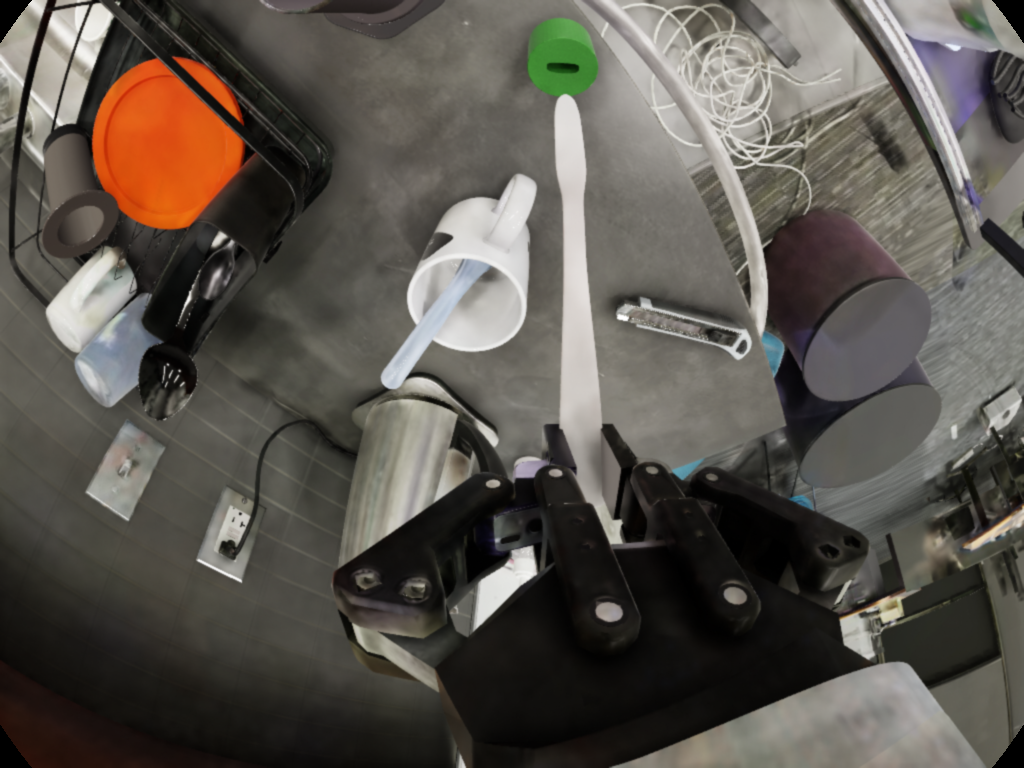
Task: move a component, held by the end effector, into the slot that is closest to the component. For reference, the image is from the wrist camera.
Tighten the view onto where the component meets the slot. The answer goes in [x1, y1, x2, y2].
[500, 40, 610, 150]
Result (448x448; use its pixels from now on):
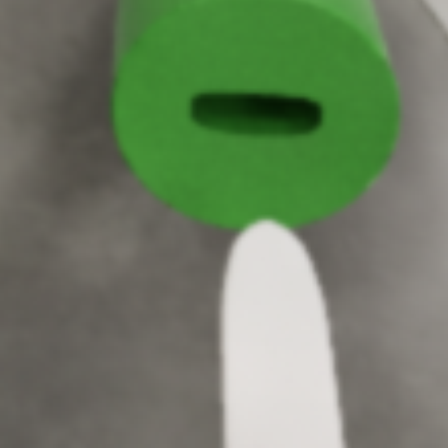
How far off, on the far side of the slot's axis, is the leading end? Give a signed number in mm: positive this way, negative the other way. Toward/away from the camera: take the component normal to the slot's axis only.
4.3
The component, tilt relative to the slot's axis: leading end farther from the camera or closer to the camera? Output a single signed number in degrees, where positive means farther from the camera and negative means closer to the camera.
-10
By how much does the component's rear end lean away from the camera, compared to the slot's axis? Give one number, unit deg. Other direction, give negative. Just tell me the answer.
10
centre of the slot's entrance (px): (256, 115)
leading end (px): (267, 225)
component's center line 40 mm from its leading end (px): (283, 405)
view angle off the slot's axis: 24°
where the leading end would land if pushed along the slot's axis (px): (257, 138)
